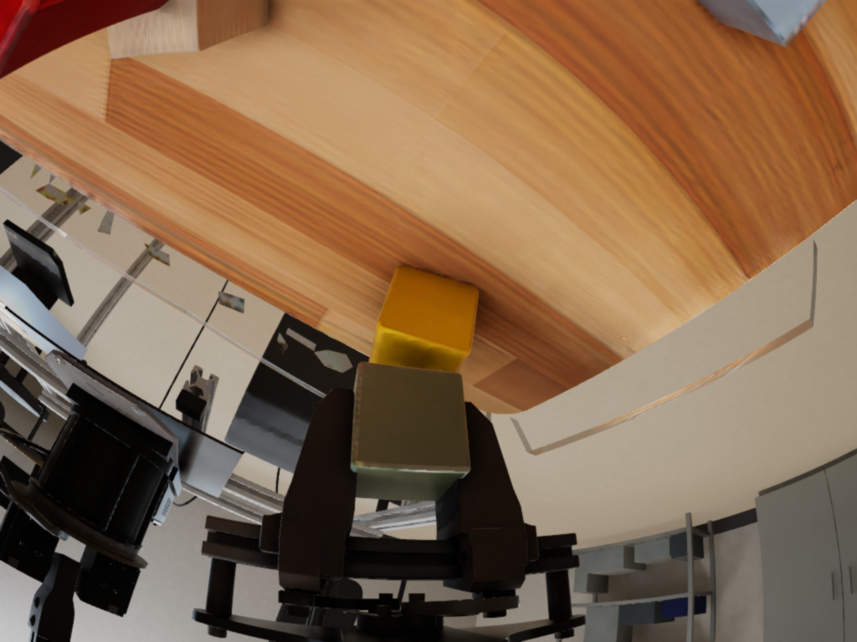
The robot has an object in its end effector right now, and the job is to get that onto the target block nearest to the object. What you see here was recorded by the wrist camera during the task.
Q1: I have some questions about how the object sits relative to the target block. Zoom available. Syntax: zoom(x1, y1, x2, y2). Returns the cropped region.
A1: zoom(280, 230, 570, 520)
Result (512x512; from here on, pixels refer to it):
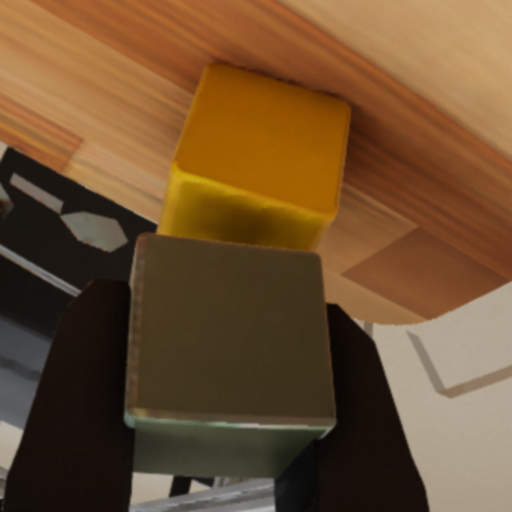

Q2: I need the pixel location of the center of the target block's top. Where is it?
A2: (234, 243)

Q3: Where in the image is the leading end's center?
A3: (214, 285)

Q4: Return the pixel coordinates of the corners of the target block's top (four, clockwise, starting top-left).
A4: (170, 172), (334, 220), (287, 300), (151, 262)

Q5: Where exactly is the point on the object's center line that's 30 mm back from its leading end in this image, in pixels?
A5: (216, 453)

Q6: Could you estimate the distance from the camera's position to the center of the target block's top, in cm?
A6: 12.8 cm

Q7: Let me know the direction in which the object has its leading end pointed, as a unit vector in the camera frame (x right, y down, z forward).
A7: [-0.04, -0.76, 0.65]

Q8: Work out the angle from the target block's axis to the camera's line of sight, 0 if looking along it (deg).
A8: 57°

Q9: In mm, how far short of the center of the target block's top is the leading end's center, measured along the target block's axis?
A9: 9.7 mm

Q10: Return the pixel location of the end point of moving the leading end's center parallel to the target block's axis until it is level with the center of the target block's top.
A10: (226, 240)

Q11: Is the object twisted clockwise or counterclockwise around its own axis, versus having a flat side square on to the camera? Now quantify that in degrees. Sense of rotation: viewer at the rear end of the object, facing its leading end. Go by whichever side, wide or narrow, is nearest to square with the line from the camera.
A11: clockwise, 10°

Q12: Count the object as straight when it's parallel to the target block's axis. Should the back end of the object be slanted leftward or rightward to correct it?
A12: It should be slanted leftward.

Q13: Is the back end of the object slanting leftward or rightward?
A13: It slants rightward.

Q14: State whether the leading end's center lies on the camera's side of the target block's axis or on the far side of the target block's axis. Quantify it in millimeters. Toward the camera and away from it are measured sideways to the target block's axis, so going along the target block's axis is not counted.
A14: camera's side, 0.4 mm

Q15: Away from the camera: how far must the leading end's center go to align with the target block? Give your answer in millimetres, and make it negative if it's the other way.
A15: 0.4
